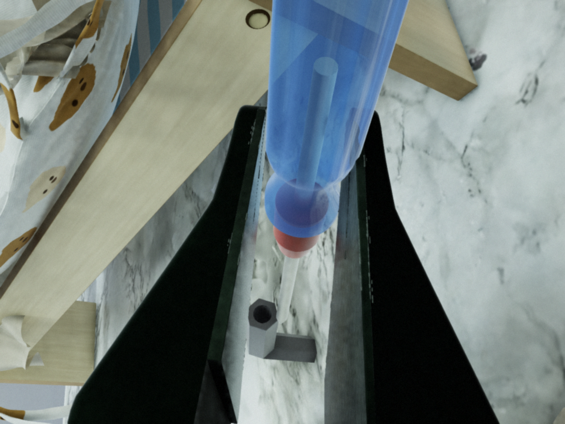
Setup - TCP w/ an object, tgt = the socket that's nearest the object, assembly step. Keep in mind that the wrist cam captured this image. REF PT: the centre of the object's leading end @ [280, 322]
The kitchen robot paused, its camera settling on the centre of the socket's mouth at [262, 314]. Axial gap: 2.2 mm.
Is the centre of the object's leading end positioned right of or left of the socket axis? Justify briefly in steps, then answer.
Leading end at [280, 322], socket at [262, 314]
Gap along the axis ≈ 2.2 mm
Pushed straight in, it lands at [280, 323]
Its miss has a component of 19.2 px right
Scale that way ≈ 2.29 px/mm
Offset = 19.2 / 2.29 = 8.4 mm
=> right

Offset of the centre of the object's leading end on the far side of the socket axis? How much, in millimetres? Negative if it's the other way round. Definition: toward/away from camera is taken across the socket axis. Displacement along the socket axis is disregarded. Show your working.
Leading end at [280, 322], socket at [262, 314]
Gap along the axis ≈ 2.2 mm
Pushed straight in, it lands at [280, 323]
Its miss has a component of 7.3 px closer to the camera
Scale that way ≈ 2.22 px/mm
Offset = 7.3 / 2.22 = 3.3 mm
=> -3.3
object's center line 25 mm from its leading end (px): [284, 303]
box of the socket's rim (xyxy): [253, 305, 271, 323]
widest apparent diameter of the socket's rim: 19 px
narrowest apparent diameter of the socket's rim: 18 px
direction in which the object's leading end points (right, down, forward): [-0.05, 0.46, 0.89]
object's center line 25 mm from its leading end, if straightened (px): [284, 303]
